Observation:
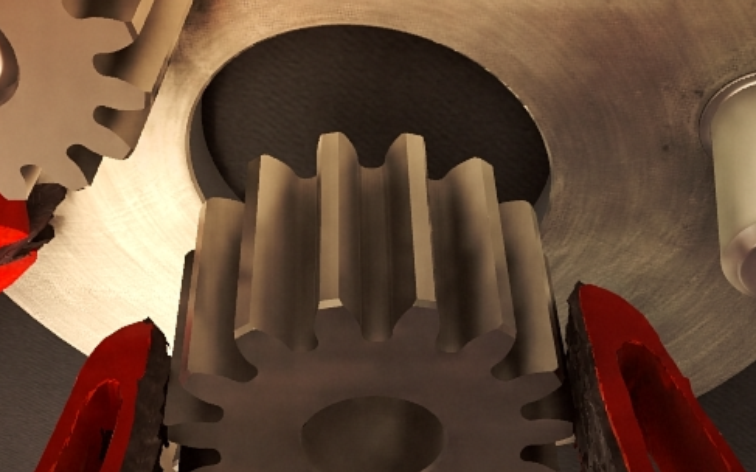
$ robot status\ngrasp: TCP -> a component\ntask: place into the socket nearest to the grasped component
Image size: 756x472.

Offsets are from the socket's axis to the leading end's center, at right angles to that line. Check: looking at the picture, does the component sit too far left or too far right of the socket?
Too far right

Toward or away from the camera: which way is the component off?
Toward the camera

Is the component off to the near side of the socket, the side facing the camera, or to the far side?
near

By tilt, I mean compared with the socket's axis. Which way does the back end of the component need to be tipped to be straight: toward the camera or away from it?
The back end needs to be tipped away from the camera.

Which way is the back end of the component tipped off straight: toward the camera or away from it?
The back end is tipped toward the camera.

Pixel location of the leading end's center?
[368, 272]

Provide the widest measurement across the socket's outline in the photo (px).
369

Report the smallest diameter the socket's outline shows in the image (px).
266

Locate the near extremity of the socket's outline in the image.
[397, 31]

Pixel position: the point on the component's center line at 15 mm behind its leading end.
[370, 367]

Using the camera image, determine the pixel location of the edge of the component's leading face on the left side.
[185, 254]

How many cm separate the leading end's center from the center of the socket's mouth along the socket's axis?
2.62 cm

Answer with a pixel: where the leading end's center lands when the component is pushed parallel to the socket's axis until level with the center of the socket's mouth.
[396, 127]

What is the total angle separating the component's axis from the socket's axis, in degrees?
10
